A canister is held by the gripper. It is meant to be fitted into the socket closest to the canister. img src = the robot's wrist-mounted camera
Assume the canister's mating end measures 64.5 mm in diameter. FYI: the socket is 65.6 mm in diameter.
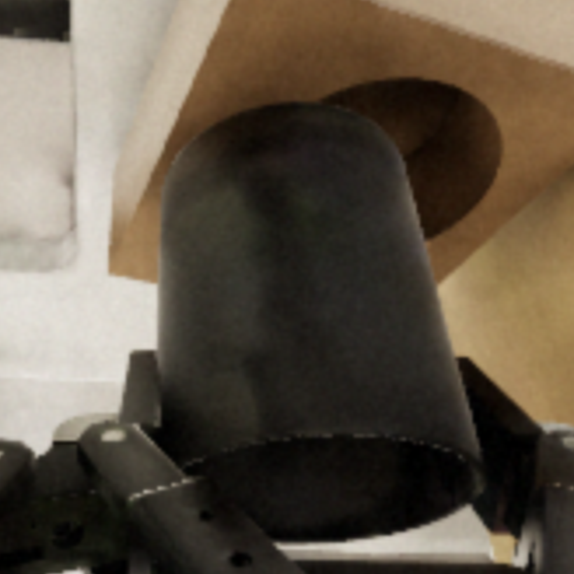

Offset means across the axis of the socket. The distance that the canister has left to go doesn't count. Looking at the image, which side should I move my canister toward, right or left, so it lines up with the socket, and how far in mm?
Right, 24 mm
